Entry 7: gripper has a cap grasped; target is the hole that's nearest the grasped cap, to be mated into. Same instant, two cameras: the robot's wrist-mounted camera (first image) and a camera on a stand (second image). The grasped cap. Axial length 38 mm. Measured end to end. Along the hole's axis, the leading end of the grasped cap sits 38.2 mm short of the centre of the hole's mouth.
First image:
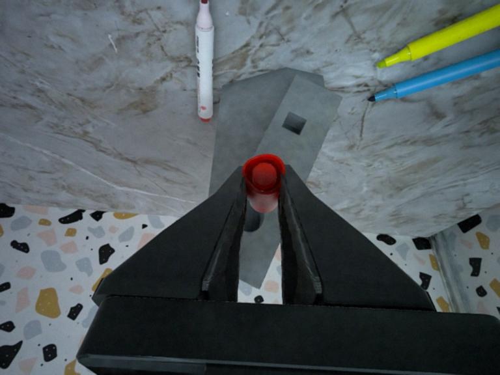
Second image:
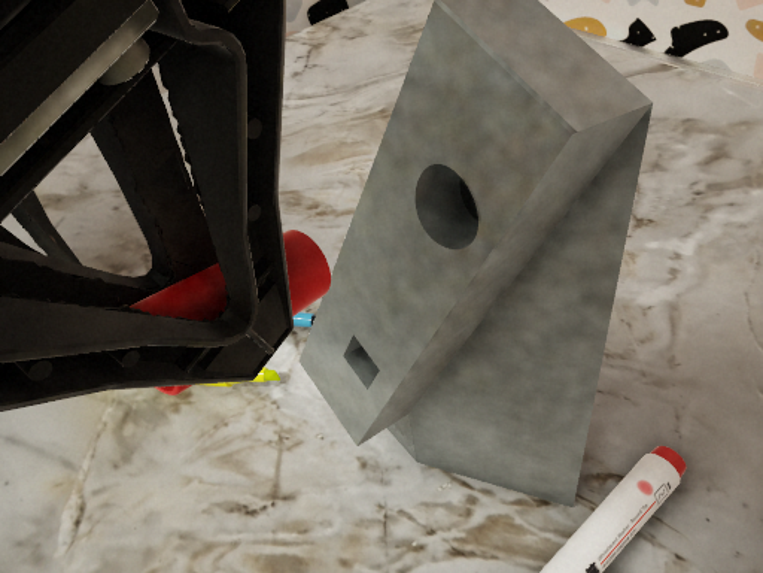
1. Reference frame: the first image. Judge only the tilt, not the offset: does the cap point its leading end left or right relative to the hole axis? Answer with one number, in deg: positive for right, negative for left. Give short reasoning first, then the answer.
Leading end at [264, 198]
30 mm back along its center line: [264, 179]
If it were straight, that would be at [276, 180]
The difference has a component of 12.3 px left
At about 2.36 px/mm, that's 12.3 / 2.36 = 5.2 mm
Its rear end leans asin(5.2 / 30) = 10° that way, so its leading end points right
Final answer: 10

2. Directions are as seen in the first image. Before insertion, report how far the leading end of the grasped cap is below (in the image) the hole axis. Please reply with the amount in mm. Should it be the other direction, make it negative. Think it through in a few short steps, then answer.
Leading end at [264, 198], hole at [248, 215]
Gap along the axis ≈ 38.2 mm
Pushed straight in, it lands at [253, 213]
Its miss has a component of 2.3 px up in the image
Scale that way ≈ 1.5 px/mm
Offset = 2.3 / 1.5 = 1.5 mm
Final answer: -1.5

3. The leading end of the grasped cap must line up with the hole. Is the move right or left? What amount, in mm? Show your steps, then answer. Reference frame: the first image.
Leading end at [264, 198], hole at [248, 215]
Gap along the axis ≈ 38.2 mm
Pushed straight in, it lands at [253, 213]
Its miss has a component of 4.9 px right
Scale that way ≈ 1.51 px/mm
Offset = 4.9 / 1.51 = 3.2 mm
Final answer: 3.2 mm left

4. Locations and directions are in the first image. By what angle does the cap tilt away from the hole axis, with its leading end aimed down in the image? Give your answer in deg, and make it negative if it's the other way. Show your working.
Leading end at [264, 198]
30 mm back along its center line: [264, 179]
If it were straight, that would be at [276, 180]
The difference has a component of 0.5 px up in the image
At about 2.27 px/mm, that's 0.5 / 2.27 = 0.2 mm
Its rear end leans asin(0.2 / 30) = 0° that way
Final answer: 0
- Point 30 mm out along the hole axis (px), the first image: [255, 204]
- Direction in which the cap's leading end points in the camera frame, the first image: [0.05, 0.31, 0.95]
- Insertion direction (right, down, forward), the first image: [-0.13, 0.30, 0.95]
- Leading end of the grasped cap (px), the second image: [304, 263]
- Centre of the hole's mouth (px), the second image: [444, 208]
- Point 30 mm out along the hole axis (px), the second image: [344, 250]
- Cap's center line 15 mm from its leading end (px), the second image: [249, 296]
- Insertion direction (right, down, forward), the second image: [0.76, -0.36, 0.54]
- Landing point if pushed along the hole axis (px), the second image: [435, 209]

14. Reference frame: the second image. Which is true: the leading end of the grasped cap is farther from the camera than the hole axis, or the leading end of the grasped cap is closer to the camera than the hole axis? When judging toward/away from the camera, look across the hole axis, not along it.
Farther
